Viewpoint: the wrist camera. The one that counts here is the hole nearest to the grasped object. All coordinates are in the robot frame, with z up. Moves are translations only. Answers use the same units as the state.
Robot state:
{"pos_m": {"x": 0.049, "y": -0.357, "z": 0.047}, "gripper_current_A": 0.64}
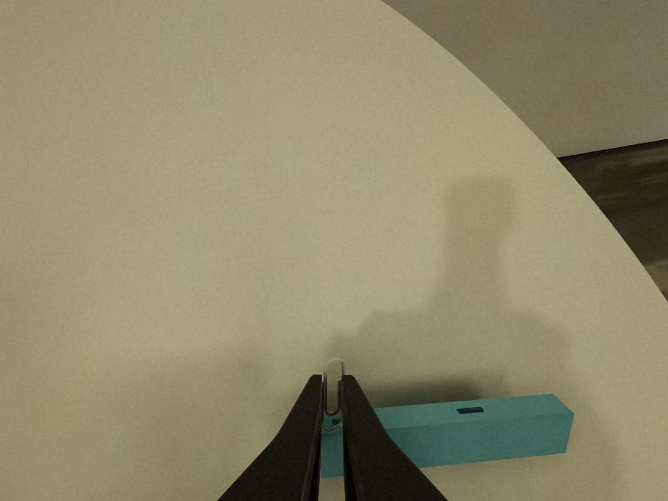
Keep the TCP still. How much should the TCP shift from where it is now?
{"x": 0.000, "y": 0.000, "z": 0.000}
